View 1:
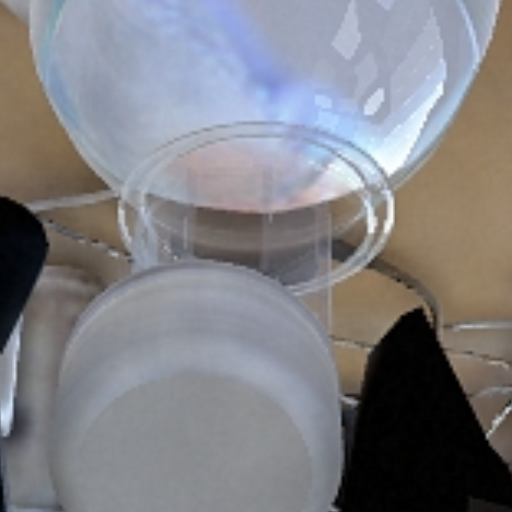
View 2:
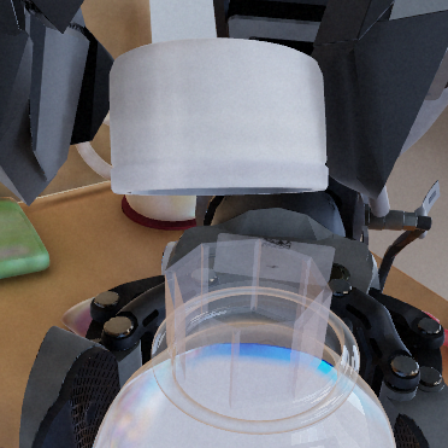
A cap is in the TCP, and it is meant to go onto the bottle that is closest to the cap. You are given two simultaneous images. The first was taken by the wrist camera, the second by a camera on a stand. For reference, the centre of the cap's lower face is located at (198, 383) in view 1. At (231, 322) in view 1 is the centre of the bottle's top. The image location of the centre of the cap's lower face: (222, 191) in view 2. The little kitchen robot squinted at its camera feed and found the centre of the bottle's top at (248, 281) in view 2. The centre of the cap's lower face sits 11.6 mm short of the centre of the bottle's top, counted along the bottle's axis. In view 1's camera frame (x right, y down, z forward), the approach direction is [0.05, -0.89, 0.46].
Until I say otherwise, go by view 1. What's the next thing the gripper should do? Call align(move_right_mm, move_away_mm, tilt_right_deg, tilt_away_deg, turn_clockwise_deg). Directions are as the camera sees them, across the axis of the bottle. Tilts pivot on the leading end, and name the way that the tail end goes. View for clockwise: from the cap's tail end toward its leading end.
align(3.4, 5.7, 0, 29, 0)
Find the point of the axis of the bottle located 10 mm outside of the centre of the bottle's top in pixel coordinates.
(229, 397)
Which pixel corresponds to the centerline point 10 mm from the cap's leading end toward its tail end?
(196, 434)
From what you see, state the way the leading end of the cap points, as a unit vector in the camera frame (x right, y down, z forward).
[0.04, -0.55, 0.84]
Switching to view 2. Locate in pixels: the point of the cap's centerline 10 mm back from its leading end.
(219, 119)
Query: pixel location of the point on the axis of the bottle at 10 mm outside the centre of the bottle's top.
(251, 221)
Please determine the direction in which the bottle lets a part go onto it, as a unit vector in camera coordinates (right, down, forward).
[-0.10, 0.82, 0.56]
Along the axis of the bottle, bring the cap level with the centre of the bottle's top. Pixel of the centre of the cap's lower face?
(219, 260)
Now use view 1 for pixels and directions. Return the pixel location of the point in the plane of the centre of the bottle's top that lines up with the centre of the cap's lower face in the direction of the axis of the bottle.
(203, 294)
